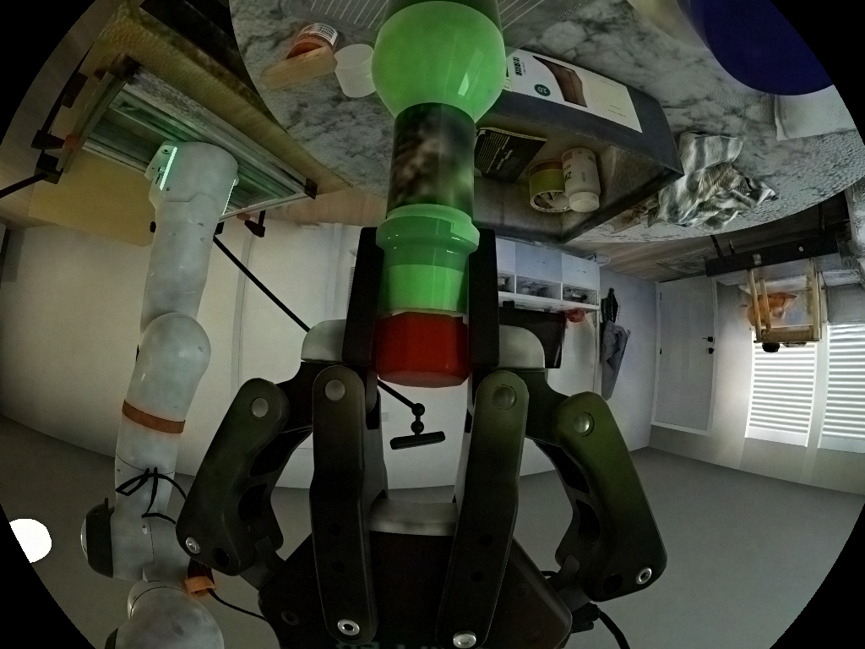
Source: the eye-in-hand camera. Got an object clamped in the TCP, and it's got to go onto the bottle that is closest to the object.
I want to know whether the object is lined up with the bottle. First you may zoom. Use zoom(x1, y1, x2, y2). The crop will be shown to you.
zoom(340, 250, 500, 410)
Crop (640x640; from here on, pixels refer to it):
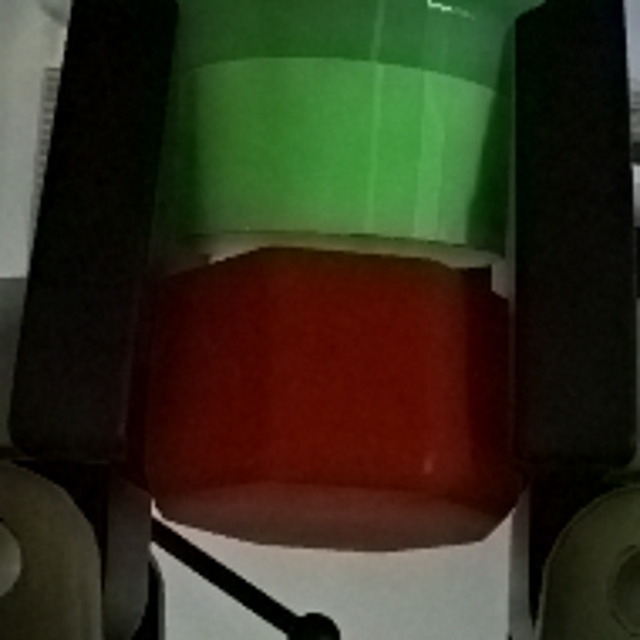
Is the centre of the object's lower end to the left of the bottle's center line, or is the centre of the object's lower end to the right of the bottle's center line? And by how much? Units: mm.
0.2 mm right
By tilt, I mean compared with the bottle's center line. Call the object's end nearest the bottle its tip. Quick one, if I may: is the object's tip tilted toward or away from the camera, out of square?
Away
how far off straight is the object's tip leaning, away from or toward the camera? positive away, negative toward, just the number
+18°
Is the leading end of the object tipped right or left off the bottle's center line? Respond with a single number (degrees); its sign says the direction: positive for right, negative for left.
0
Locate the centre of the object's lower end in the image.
[338, 319]
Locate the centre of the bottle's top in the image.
[339, 253]
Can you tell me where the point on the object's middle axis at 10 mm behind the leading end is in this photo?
[330, 468]
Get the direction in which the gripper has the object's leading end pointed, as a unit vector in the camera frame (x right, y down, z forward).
[0.04, -0.93, 0.37]
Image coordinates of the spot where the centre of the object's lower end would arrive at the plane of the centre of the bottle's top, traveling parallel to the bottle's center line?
[342, 253]
